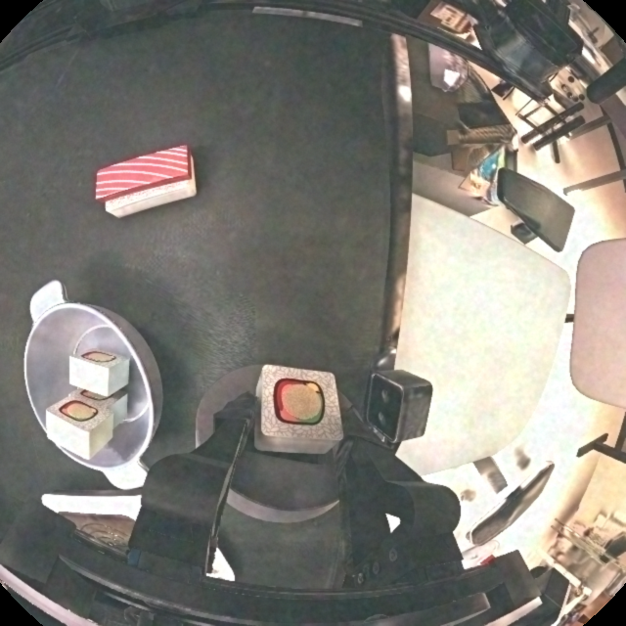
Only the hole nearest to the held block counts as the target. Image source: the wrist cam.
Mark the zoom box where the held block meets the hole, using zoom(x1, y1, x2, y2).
zoom(190, 340, 360, 510)
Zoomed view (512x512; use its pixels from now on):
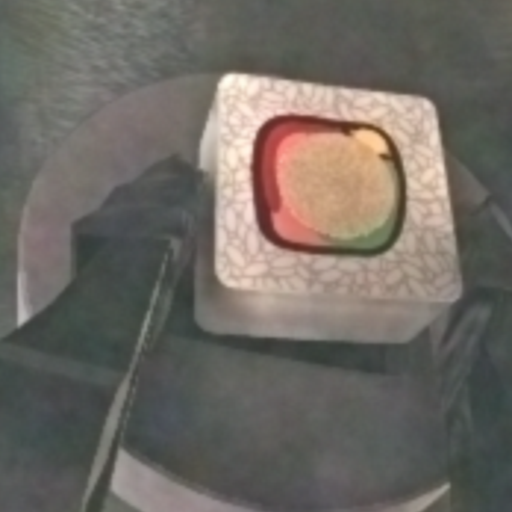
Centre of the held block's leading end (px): (303, 239)
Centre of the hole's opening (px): (293, 258)
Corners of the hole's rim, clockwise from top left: (194, 146), (403, 193), (409, 378), (157, 332)
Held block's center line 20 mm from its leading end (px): (334, 187)
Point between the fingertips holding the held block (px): (320, 197)
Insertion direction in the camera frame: [-0.31, 0.81, 0.49]
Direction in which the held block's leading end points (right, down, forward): [-0.30, 0.70, 0.65]
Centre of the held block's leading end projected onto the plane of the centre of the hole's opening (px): (295, 257)
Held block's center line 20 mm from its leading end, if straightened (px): (335, 167)

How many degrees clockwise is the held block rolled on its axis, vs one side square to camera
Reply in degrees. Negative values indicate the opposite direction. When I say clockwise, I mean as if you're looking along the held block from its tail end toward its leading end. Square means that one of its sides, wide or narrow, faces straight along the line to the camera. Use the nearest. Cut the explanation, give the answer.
-29

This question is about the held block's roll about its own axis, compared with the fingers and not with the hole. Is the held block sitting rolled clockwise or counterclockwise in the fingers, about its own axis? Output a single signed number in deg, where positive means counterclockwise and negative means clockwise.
9

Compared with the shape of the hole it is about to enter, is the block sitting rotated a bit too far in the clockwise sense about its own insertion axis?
No

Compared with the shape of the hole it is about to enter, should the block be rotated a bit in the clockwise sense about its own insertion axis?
Yes

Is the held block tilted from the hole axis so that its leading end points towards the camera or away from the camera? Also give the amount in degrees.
Away, 11°

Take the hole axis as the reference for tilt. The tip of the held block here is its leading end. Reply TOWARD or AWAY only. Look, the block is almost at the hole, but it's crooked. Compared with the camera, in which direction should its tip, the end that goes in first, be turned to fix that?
TOWARD
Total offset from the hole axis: 0.3 mm
